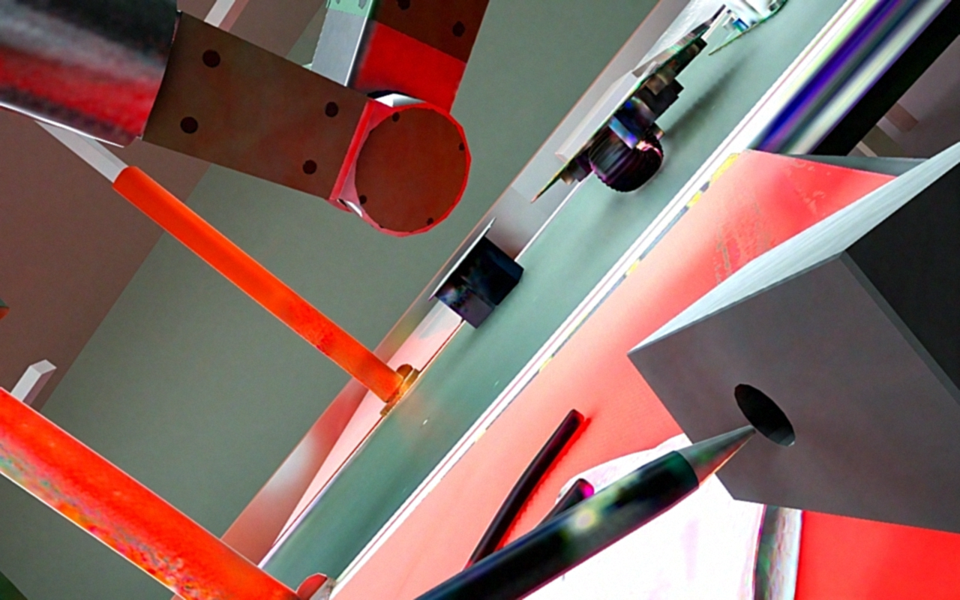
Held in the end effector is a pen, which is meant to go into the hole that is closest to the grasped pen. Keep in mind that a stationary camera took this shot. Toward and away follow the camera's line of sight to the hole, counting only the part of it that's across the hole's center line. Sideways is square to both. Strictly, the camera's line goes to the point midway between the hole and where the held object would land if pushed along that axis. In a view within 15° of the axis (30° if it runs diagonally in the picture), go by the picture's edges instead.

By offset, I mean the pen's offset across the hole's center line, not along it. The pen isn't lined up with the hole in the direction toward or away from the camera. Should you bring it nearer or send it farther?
Farther

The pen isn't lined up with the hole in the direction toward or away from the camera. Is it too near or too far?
Too near

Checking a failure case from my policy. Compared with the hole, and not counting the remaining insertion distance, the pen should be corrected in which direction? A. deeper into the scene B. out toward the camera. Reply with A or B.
A

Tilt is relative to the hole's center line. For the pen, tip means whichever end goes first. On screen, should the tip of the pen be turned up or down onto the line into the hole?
up

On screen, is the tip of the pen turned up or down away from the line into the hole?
down

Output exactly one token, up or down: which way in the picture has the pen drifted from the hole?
down

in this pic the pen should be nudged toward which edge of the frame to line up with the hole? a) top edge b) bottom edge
a

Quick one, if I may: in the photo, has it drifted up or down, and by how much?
Down, 1 mm
